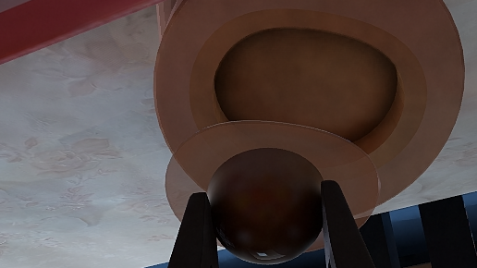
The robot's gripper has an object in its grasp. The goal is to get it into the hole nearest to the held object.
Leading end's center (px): [273, 188]
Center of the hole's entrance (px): [308, 99]
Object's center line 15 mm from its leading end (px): [276, 232]
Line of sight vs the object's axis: 39°
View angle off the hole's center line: 25°
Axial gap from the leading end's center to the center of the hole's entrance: 33.0 mm
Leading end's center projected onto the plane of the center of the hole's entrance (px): [270, 123]
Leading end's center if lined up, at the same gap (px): [318, 161]
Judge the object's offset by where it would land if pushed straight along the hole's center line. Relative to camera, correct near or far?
Near
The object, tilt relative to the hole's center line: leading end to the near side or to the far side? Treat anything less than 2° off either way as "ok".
Near side
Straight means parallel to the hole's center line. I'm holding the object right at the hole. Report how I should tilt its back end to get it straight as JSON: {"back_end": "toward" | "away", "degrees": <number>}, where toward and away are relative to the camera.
{"back_end": "toward", "degrees": 6}
